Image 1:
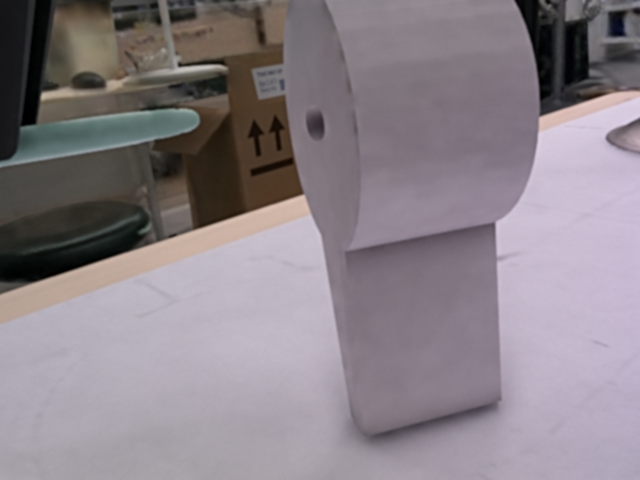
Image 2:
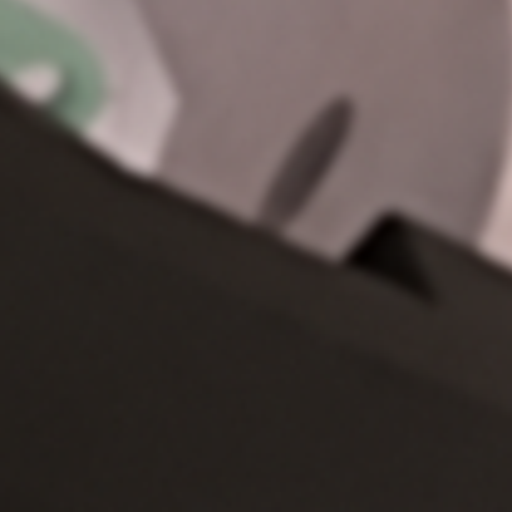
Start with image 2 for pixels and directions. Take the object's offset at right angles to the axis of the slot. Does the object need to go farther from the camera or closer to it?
Farther from the camera, by 4.6 mm.
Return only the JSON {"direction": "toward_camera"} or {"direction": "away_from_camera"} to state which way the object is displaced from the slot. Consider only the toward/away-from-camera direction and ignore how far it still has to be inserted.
{"direction": "toward_camera"}
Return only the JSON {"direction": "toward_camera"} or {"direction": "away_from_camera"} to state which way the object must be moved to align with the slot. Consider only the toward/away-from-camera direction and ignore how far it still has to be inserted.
{"direction": "away_from_camera"}
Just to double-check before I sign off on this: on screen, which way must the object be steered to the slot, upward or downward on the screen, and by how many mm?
Upward, 3.0 mm
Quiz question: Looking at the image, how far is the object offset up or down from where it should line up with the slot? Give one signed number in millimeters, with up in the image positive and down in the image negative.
-3.0 mm
